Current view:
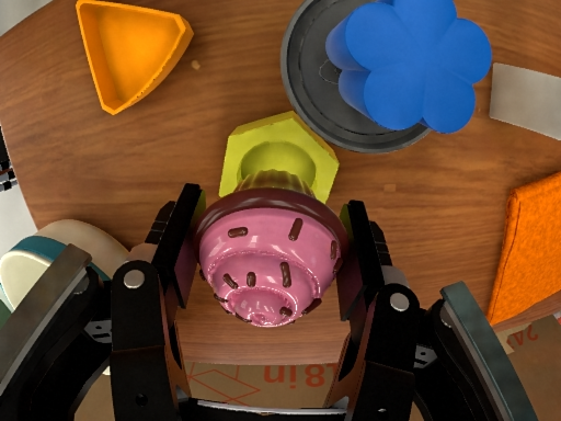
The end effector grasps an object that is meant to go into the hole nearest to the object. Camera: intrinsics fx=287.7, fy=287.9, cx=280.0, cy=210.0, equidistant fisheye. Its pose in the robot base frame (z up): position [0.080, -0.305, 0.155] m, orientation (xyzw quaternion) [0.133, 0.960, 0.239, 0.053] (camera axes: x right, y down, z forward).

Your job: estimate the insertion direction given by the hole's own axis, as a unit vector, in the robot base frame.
[0.00, 0.00, -1.00]
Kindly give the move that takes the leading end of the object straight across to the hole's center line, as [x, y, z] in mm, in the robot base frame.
[0.8, 2.1, 0.0]
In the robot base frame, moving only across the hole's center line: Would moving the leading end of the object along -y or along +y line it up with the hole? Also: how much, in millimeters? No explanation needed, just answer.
+y, 2.1 mm
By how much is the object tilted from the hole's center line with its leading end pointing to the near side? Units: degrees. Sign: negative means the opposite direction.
12.7
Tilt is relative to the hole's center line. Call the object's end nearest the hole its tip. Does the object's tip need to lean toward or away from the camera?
It needs to lean away from the camera.
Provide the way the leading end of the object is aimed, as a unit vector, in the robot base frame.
[-0.06, -0.22, -0.97]
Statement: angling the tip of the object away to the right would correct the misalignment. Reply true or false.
true
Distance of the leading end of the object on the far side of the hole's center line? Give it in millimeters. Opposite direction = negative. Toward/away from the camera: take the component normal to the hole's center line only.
-2.2
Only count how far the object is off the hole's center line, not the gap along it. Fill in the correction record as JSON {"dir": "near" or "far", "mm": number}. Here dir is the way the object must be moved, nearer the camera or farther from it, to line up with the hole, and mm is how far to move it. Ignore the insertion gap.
{"dir": "far", "mm": 2.2}
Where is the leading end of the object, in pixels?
[273, 203]
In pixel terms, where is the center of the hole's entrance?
[276, 179]
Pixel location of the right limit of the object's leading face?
[315, 207]
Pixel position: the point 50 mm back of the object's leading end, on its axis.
[265, 318]
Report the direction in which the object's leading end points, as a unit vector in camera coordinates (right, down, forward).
[0.03, -0.66, 0.75]
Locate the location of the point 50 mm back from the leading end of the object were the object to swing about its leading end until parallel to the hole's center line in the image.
[262, 293]
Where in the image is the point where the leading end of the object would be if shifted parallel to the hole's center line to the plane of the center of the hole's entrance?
[277, 175]
